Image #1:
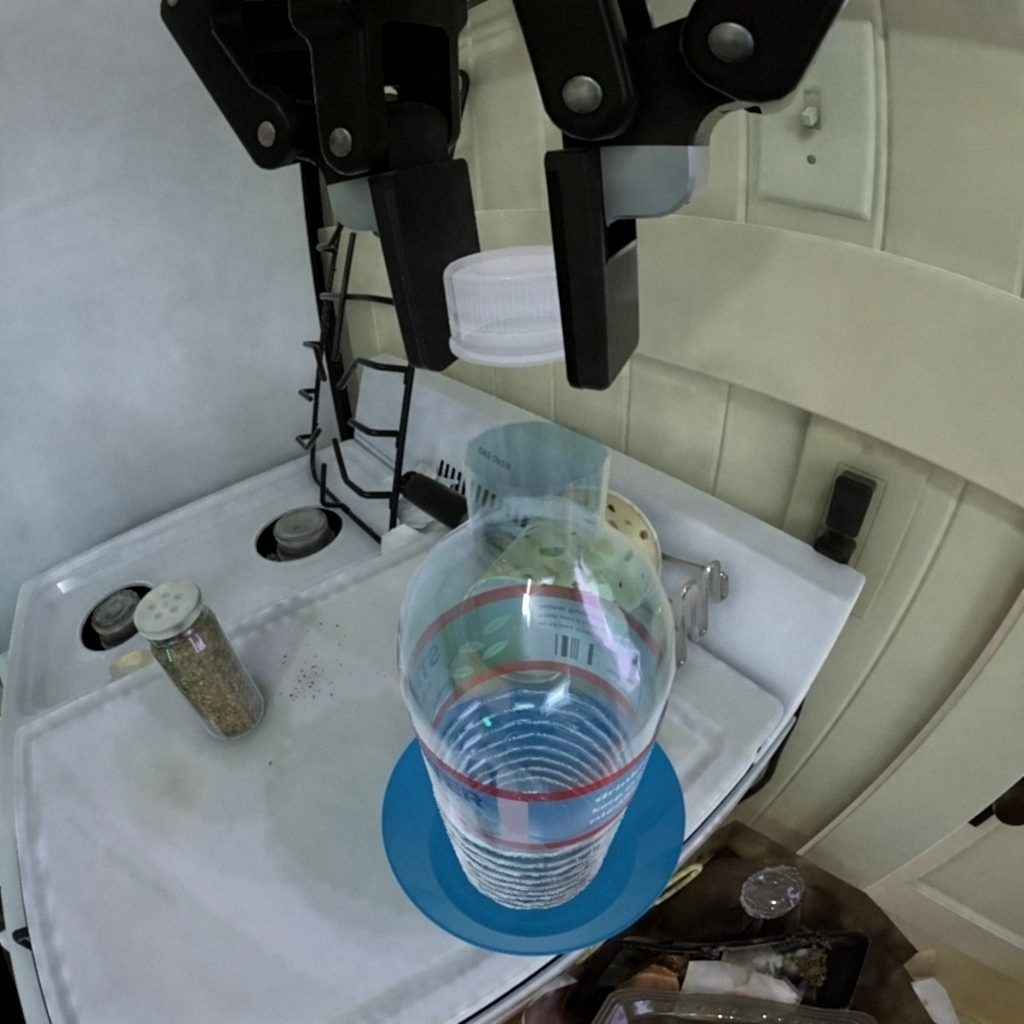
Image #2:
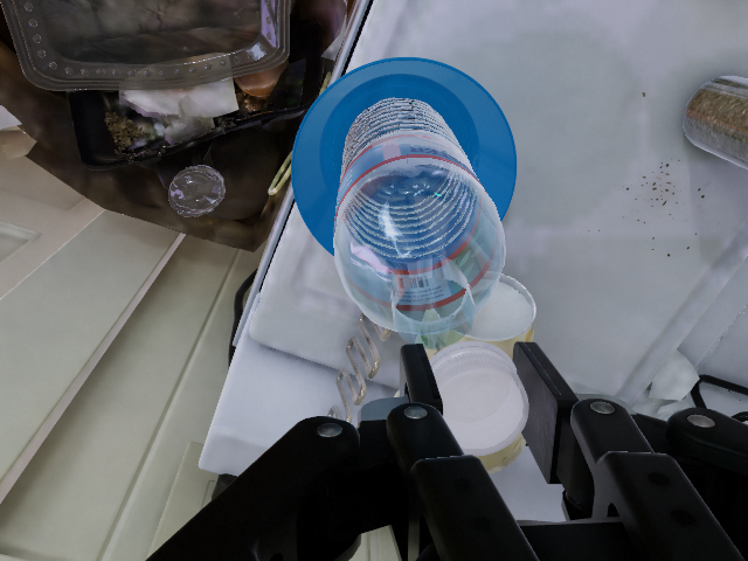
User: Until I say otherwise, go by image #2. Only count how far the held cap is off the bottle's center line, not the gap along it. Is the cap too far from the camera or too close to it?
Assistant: Too far from the camera, by 16.4 mm.

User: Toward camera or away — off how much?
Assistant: 16.4 mm away from the camera.

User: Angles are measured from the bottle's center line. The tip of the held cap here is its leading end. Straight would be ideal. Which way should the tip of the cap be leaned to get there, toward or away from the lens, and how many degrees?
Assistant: Toward the lens, 7°

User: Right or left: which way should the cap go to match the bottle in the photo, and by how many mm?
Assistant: Left, 4.1 mm

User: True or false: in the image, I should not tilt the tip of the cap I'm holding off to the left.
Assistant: True
